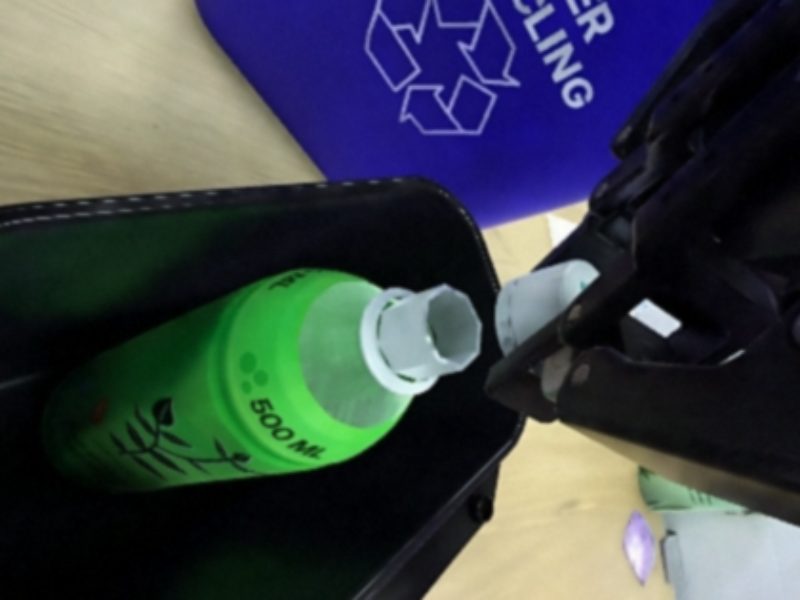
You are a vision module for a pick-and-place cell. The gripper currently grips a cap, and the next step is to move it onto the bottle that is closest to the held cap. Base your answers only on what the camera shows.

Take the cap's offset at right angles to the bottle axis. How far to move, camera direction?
8.8 mm toward the camera.

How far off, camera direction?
8.8 mm too far from the camera.
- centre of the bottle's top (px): (453, 326)
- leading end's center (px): (528, 330)
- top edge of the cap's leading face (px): (514, 278)
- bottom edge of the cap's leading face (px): (543, 382)
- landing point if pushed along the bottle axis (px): (478, 343)
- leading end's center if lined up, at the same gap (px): (504, 312)
